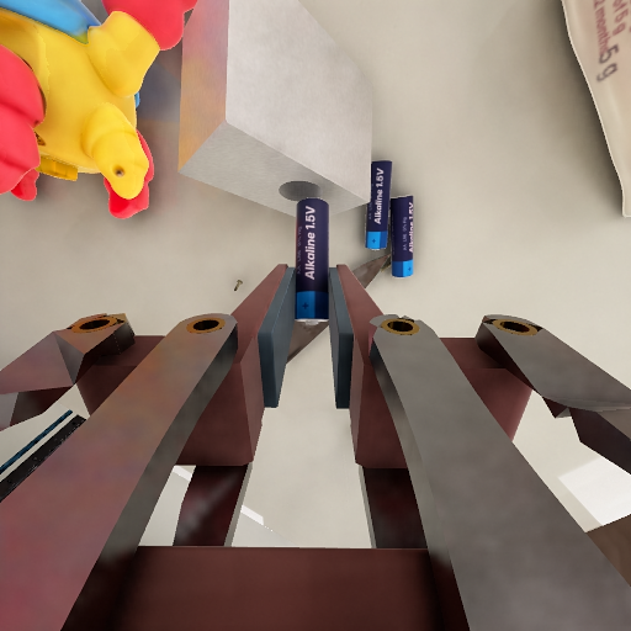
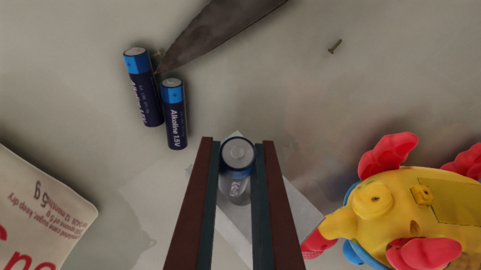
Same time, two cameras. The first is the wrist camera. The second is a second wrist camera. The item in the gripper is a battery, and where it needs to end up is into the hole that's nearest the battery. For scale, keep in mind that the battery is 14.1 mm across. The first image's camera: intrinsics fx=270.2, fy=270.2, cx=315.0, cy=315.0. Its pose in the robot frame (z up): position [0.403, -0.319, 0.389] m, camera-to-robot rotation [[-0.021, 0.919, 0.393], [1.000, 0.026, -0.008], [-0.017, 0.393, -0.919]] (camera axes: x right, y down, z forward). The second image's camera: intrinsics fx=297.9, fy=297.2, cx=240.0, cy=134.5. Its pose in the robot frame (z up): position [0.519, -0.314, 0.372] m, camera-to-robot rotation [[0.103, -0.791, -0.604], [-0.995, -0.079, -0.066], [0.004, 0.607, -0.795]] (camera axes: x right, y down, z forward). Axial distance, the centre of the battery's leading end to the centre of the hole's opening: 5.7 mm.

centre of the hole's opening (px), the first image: (300, 192)
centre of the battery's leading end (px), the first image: (312, 206)
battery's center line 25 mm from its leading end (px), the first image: (312, 263)
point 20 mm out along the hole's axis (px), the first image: (299, 239)
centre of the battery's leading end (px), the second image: (232, 184)
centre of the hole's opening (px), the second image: (240, 188)
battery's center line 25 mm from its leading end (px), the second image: (234, 170)
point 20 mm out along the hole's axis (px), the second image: (244, 175)
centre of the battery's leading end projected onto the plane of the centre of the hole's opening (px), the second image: (231, 187)
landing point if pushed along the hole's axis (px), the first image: (313, 192)
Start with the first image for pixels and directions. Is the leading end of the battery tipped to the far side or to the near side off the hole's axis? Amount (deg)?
far side, 6°
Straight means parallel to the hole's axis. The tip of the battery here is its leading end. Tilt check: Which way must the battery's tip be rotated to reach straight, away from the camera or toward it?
The tip must be rotated 6° toward the camera.
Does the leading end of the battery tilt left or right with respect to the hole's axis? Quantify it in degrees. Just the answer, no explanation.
left, 1°
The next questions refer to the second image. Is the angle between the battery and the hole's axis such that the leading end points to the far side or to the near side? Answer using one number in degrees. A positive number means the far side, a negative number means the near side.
6
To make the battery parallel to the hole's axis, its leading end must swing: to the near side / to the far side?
near side
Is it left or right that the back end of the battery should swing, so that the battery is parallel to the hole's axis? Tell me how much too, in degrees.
0°
